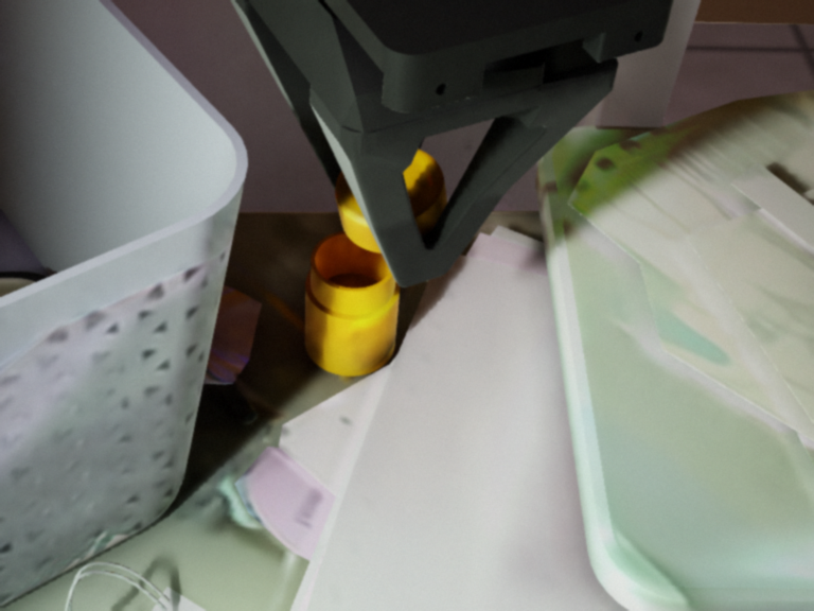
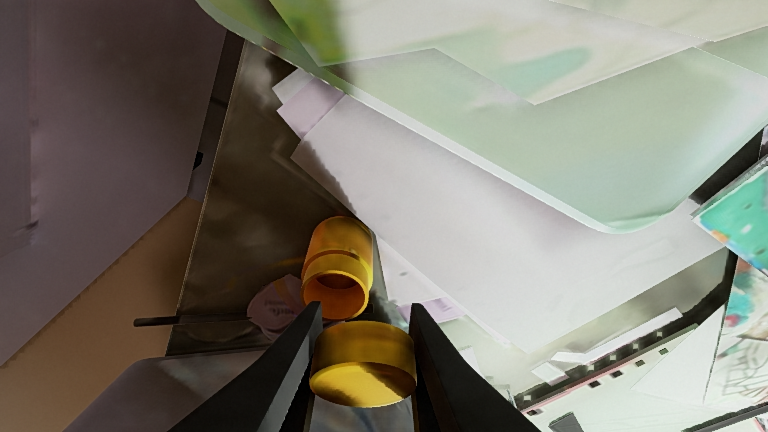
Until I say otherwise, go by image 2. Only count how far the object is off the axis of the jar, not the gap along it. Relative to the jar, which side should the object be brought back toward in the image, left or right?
Left
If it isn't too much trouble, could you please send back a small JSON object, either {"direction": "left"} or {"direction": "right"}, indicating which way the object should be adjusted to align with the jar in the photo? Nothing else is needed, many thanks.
{"direction": "left"}
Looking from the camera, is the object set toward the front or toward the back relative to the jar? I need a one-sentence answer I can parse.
It is set toward the front.
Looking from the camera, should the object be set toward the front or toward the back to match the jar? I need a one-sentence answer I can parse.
It should be set toward the back.
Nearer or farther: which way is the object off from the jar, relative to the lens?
Nearer
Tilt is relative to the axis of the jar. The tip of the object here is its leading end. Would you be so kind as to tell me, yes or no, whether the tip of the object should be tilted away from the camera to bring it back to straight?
Yes
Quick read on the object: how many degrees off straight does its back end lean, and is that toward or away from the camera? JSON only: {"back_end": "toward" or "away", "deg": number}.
{"back_end": "away", "deg": 11.8}
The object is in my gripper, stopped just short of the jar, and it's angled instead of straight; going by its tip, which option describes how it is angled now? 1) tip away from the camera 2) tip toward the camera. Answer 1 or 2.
2
